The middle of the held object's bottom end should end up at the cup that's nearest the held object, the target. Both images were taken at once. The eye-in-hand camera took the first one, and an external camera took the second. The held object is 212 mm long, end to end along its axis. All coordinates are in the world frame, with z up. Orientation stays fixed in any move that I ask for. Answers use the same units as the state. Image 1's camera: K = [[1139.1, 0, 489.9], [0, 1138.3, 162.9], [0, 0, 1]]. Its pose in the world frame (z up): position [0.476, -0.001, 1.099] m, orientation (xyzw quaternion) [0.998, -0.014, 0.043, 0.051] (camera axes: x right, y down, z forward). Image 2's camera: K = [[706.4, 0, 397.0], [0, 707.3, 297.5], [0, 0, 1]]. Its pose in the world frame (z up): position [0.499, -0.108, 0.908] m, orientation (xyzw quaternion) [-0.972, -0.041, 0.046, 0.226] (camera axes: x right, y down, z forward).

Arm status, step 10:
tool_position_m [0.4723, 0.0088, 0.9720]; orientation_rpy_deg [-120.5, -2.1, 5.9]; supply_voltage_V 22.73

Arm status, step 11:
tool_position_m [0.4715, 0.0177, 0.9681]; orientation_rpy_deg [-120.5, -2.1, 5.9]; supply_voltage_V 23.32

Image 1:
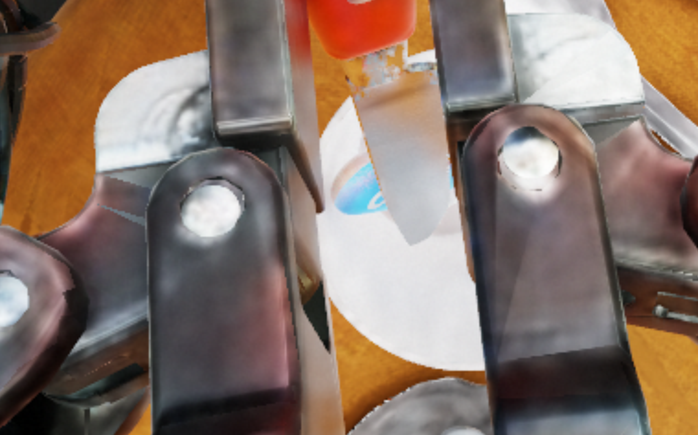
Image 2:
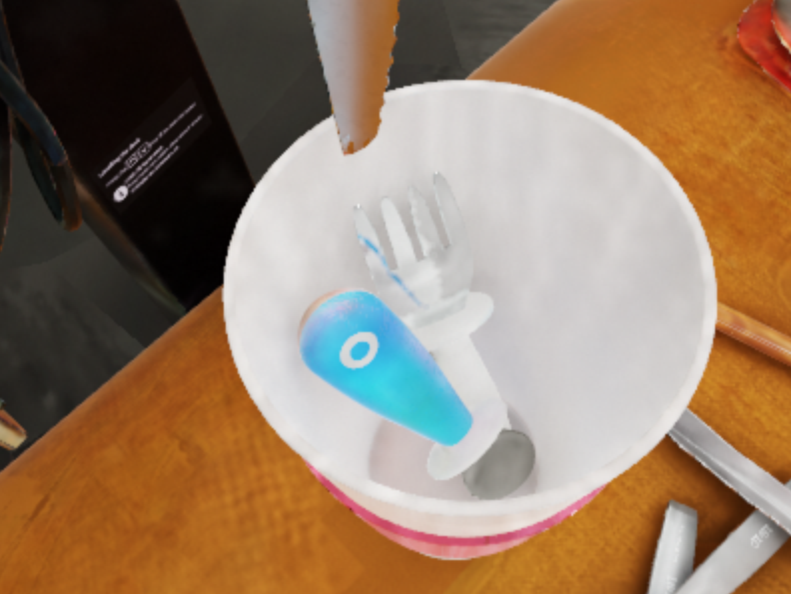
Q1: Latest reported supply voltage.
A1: 23.32 V
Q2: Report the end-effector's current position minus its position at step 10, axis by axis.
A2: [-0.0008, 0.0089, -0.0039]
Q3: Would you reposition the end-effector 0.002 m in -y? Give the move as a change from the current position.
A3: [0.0000, -0.0020, 0.0000]
